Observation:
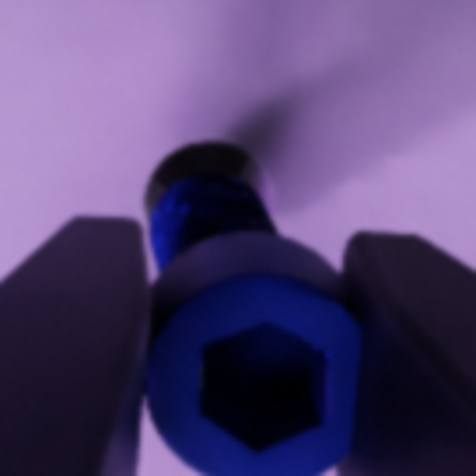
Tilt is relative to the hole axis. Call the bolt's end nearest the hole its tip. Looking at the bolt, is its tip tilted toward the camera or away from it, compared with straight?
away
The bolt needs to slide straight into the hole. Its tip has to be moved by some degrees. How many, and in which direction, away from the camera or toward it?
3.0 degrees, toward the camera.
